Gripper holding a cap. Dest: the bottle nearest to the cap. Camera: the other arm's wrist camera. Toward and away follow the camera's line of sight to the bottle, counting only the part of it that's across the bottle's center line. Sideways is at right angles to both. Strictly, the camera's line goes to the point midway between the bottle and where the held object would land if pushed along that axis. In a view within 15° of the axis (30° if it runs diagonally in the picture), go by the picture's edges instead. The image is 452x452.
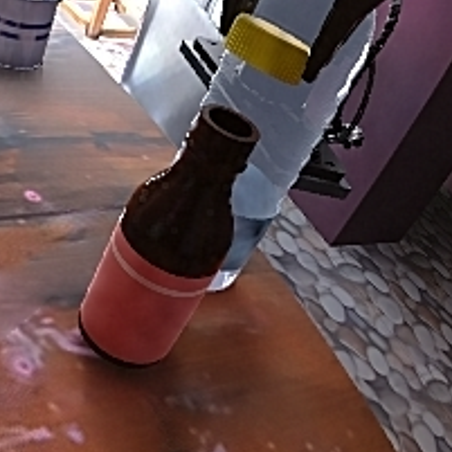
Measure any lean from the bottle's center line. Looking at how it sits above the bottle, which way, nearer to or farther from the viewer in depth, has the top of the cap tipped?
Away from the viewer

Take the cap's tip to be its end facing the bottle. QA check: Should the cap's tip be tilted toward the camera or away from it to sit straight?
The tip should be tilted 10° away from the camera.

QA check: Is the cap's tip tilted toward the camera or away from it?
The tip is tilted 10° toward the camera.
